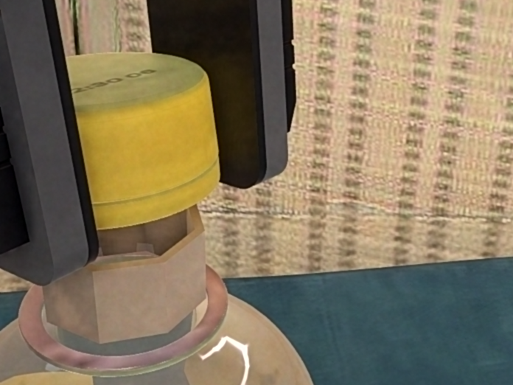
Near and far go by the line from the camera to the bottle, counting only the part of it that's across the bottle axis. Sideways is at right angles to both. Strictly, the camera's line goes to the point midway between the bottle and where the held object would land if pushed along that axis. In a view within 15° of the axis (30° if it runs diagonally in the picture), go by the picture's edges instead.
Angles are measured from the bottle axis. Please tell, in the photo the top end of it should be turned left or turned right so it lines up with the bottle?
right

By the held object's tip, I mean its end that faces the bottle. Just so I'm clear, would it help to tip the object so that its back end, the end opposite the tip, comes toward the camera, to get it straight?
Yes

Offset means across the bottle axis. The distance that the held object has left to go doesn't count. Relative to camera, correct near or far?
Near
